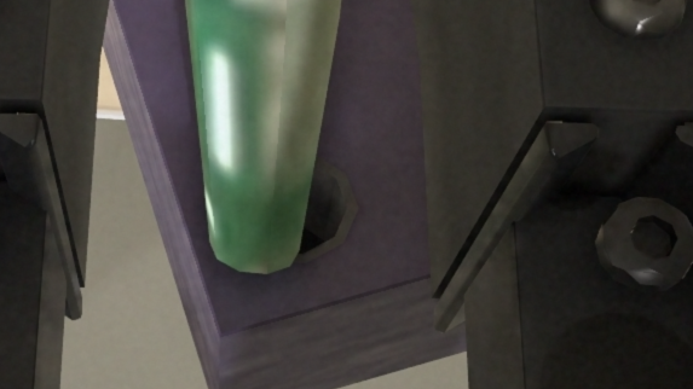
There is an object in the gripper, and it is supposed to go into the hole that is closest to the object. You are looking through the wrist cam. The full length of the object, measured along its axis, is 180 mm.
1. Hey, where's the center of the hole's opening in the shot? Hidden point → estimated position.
x=286, y=205

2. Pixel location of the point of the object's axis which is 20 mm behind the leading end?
x=258, y=101

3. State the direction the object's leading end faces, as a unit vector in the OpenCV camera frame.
[0.05, 0.76, 0.65]

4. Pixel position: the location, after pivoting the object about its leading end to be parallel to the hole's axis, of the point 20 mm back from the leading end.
x=260, y=173

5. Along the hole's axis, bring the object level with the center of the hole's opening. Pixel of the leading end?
x=254, y=258

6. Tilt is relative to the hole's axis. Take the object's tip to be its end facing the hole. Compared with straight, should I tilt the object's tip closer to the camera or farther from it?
Farther from the camera.

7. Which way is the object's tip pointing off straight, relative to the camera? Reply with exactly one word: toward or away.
toward

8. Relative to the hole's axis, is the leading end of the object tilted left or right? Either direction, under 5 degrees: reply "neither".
neither

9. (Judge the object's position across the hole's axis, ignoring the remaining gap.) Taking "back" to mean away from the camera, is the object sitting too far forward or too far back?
too far forward
